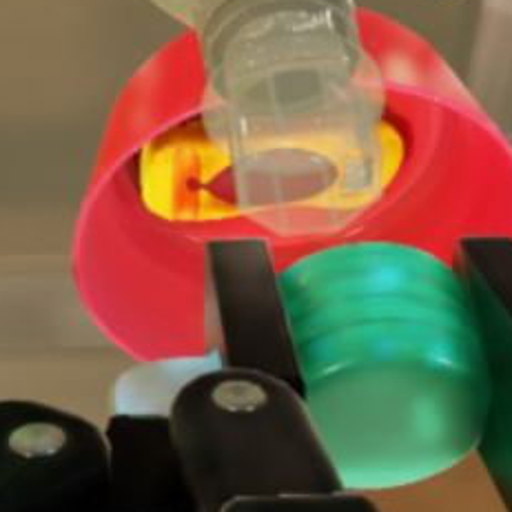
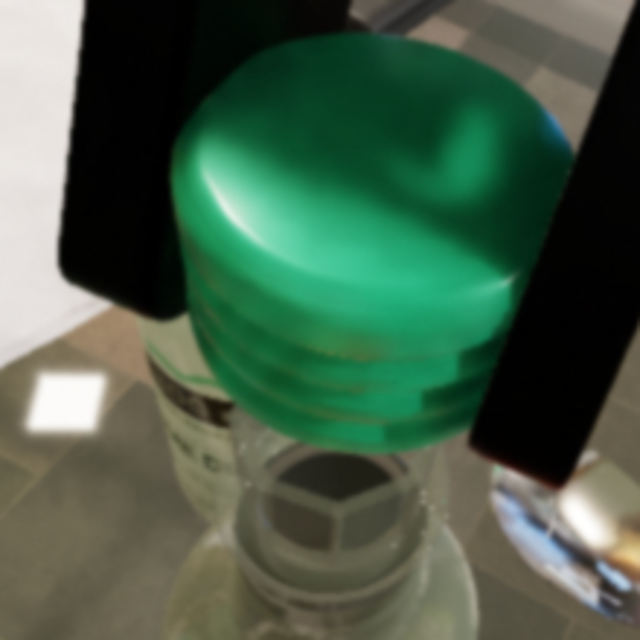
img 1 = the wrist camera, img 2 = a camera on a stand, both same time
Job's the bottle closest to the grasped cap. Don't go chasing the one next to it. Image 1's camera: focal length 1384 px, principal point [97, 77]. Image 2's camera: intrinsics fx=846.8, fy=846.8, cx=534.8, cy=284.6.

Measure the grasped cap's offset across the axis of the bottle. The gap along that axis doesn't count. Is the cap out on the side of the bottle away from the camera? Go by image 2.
No

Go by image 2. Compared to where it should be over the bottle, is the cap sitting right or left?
right

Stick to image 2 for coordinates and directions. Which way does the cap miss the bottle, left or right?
right
